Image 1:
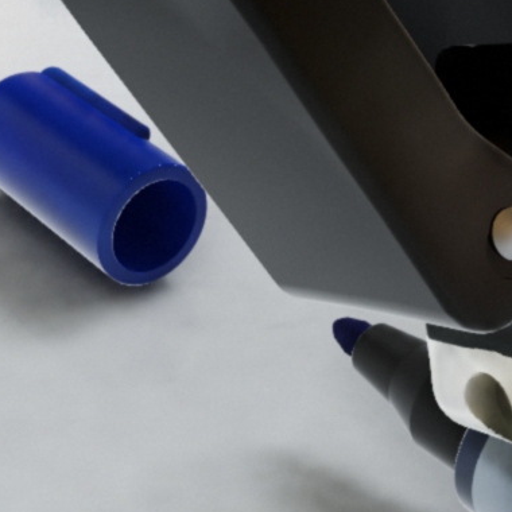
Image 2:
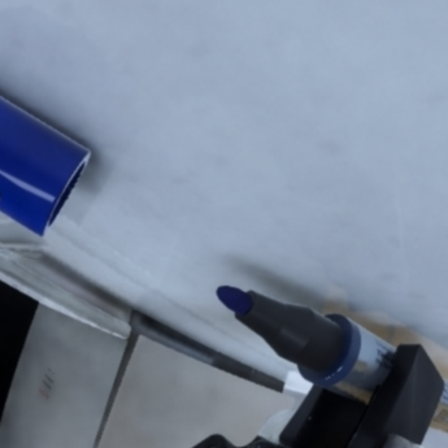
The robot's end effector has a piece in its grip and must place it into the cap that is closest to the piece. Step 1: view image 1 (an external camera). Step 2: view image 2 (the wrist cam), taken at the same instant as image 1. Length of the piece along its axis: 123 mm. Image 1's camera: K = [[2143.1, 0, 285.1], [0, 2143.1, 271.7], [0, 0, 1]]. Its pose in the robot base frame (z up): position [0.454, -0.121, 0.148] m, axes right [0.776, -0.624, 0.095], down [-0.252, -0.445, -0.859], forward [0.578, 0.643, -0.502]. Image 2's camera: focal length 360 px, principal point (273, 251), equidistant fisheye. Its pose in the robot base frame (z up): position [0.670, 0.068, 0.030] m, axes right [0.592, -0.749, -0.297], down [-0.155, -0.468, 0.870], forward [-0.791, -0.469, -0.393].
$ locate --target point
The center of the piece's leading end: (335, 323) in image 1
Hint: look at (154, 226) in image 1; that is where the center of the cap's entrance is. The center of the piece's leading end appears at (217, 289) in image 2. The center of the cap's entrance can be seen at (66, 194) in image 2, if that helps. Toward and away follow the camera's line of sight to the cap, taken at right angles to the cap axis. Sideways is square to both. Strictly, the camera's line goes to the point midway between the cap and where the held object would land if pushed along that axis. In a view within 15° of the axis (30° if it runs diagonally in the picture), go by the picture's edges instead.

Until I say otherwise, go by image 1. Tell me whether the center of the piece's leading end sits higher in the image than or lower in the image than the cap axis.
higher
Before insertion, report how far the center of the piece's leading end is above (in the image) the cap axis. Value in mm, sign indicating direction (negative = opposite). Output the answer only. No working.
3.5
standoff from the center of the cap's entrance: 33.9 mm
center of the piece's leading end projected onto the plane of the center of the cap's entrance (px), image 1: (171, 205)
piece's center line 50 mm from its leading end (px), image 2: (367, 370)
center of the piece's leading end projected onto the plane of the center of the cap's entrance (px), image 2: (60, 201)
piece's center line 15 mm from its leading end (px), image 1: (417, 378)
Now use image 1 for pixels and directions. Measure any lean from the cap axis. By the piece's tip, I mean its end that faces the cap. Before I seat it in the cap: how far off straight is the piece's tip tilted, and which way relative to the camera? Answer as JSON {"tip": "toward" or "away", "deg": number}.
{"tip": "away", "deg": 2}
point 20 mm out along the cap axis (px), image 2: (156, 246)
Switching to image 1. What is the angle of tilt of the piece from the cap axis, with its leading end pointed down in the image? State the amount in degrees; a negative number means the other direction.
1
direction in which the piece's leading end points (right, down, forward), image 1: [-0.62, -0.41, 0.66]
